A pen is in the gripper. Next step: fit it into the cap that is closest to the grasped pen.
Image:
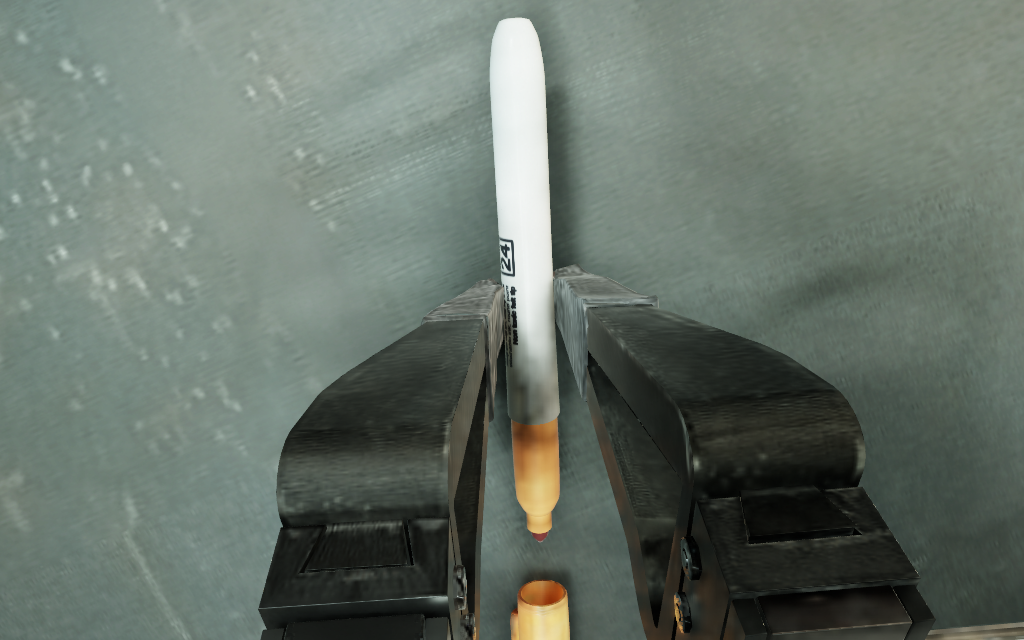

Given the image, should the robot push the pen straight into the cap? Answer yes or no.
No. Tilt the pen's back end 10° farther from the camera, pivoting on its leading end. Then guide it straight in.

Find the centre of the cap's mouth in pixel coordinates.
(542, 592)

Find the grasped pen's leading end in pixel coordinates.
(540, 541)

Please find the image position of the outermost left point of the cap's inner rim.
(520, 593)

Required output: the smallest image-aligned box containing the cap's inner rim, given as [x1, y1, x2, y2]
[520, 580, 563, 605]

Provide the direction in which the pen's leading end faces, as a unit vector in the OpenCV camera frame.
[0.06, 0.95, 0.32]

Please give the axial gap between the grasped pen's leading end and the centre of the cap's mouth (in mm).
14.5 mm

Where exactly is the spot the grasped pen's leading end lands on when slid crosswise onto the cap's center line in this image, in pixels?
(539, 540)

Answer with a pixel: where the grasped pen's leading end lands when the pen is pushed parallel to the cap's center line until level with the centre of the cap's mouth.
(542, 593)
